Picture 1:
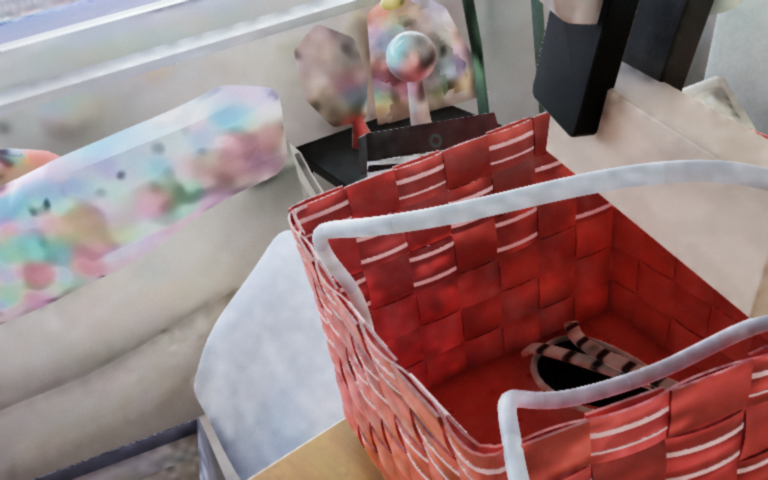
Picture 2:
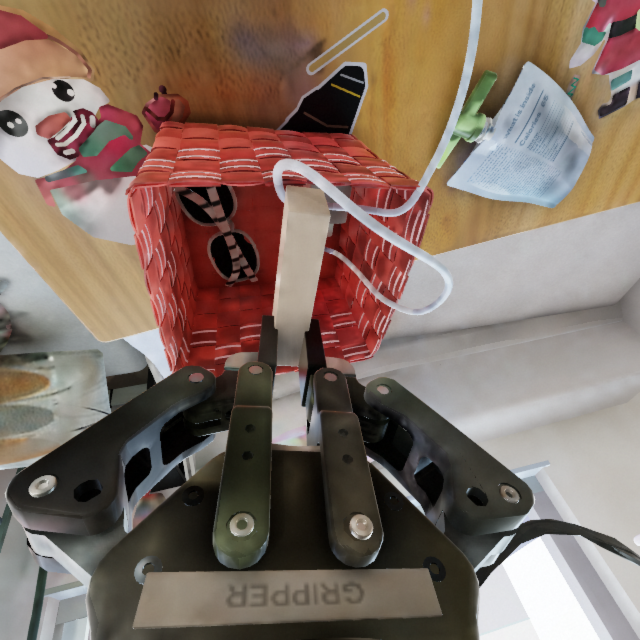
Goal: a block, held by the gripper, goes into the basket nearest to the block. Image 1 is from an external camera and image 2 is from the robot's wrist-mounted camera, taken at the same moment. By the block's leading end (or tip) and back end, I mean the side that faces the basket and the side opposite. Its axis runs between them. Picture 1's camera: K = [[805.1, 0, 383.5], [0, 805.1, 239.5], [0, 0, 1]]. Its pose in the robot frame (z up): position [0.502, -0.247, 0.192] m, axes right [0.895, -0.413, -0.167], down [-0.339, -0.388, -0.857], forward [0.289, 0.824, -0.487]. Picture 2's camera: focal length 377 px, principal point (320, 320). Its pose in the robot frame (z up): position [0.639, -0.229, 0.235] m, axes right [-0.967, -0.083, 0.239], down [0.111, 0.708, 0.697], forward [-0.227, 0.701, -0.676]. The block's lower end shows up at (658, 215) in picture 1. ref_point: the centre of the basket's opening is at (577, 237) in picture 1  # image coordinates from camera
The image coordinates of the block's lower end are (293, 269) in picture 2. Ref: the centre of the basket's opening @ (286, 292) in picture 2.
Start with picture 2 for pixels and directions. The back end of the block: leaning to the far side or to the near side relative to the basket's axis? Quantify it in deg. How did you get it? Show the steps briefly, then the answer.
If it were straight, the block would be seen about 39° from end-on
It's seen about 31° from end-on
Its back end leans 39 - 31 = 8° to the near side, so its leading end points to the far side
Answer: 8° to the near side

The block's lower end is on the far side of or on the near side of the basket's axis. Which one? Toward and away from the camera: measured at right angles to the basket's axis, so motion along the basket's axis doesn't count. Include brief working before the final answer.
Picture 2: leading end at (293, 269), basket at (286, 292)
Picture 1: leading end at (658, 215), basket at (577, 237)
Let g be the gap along the axis, d the offset away from picture 2's camera, and s the offset to the right in picture 2
s ≈ 6.7 mm
In picture 2 it looks -9.3 mm out along the axis: 0.67 g + 0.74 d - 0.02 s = -9.3
In picture 1 it looks 17.6 mm across the axis (right is positive): -0.75 d - 0.66 s = 17.6
Solving: g = 18.7 mm, d = -29.4 mm
Answer: near side

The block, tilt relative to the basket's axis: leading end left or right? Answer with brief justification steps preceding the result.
Leading end at (293, 269)
20 mm back along its center line: (295, 294)
If it were straight, that would be at (302, 298)
The difference has a component of 5.7 px left
At about 2.42 px/mm, that's 5.7 / 2.42 = 2.4 mm
Its back end leans asin(2.4 / 20) = 7° that way, so its leading end points right
Answer: right
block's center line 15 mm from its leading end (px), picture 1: (672, 153)
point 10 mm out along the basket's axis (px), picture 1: (575, 203)
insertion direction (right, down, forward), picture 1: [0.17, 0.86, 0.49]
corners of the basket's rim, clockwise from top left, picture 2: (131, 180), (426, 181), (371, 353), (178, 377)
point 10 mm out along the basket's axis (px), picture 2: (289, 304)
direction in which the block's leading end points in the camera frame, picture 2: [-0.10, -0.63, 0.77]
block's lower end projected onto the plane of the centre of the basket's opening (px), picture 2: (286, 245)
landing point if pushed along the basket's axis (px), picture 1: (658, 286)
